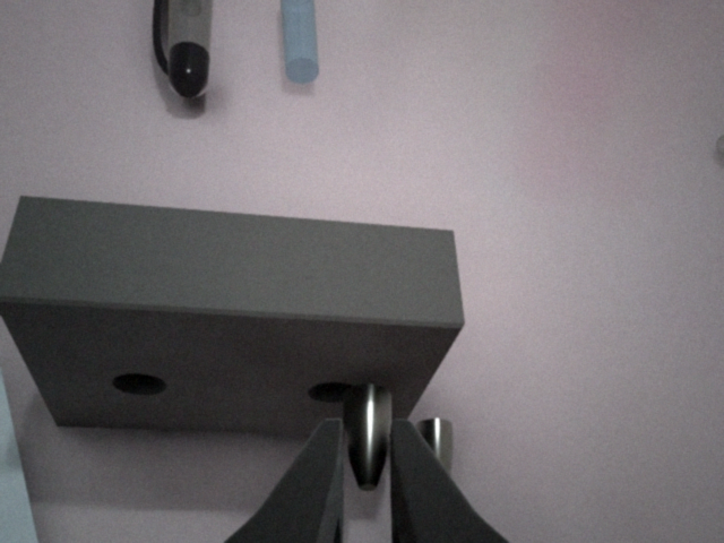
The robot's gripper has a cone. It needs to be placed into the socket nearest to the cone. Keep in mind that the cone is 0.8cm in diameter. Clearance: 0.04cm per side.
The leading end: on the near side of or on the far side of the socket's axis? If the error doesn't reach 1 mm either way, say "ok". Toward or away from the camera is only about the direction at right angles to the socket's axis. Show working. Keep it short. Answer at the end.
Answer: Leading end at (366, 394), socket at (333, 392)
Gap along the axis ≈ 2.0 mm
Pushed straight in, it lands at (366, 383)
Its miss has a component of 8.9 px to the near side
Scale that way ≈ 2.38 px/mm
Offset = 8.9 / 2.38 = 3.7 mm
Answer: Near side
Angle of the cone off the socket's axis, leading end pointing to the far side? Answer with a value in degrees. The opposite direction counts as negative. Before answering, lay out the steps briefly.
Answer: If it were straight, the cone would be seen about 67° from end-on
It's seen about 62° from end-on
Its back end leans 67 - 62 = 5° to the near side, so its leading end points to the far side
Answer: +5
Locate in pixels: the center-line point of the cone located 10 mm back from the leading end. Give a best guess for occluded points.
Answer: (367, 450)
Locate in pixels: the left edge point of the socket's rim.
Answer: (307, 393)
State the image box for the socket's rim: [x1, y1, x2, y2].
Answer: [307, 382, 358, 402]
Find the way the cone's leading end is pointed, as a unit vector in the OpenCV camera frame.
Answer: [-0.01, -0.79, 0.61]
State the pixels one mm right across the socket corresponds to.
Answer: 5.8
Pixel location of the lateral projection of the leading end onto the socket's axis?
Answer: (333, 403)
